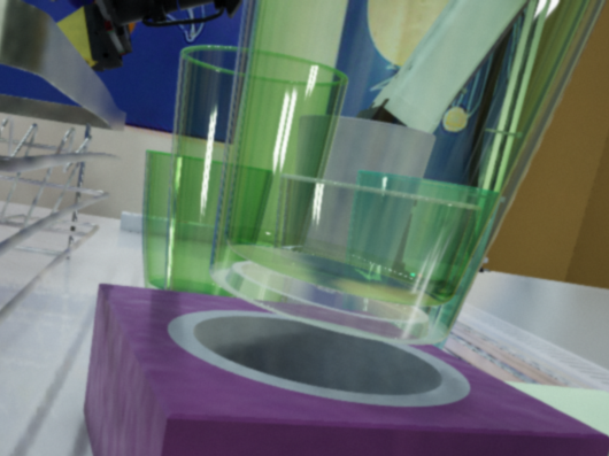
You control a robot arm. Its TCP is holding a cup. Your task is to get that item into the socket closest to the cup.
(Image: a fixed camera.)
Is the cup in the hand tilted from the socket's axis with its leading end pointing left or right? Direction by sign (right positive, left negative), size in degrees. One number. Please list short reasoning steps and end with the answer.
Leading end at [324, 303]
50 mm back along its center line: [385, 97]
If it were straight, that would be at [368, 94]
The difference has a component of 17.3 px right
At about 4.4 px/mm, that's 17.3 / 4.4 = 3.9 mm
Its top leans asin(3.9 / 50) = 4° that way, so its leading end points left
Final answer: -4
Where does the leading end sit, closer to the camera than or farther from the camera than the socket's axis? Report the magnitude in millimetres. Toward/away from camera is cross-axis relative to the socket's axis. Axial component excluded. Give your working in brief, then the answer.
Leading end at [324, 303], socket at [315, 349]
Gap along the axis ≈ 14.8 mm
Pushed straight in, it lands at [313, 359]
Its miss has a component of 9.9 px closer to the camera
Scale that way ≈ 0.93 px/mm
Offset = 9.9 / 0.93 = 10.6 mm
Final answer: closer, 10.6 mm
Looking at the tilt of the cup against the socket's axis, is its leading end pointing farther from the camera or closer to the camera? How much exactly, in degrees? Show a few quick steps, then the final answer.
If it were straight, the cup would be seen about 80° from end-on
It's seen about 79° from end-on
Its top leans 80 - 79 = 1° closer to the camera, so its leading end points farther from the camera
Final answer: farther, 1 degree
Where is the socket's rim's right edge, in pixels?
[441, 375]
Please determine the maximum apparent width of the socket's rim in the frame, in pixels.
254 px
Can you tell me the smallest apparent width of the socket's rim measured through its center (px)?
61 px
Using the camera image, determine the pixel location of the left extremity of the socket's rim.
[196, 324]
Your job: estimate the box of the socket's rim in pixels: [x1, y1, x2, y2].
[192, 316, 441, 394]
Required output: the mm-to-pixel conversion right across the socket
3.7
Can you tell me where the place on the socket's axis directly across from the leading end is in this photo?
[326, 296]
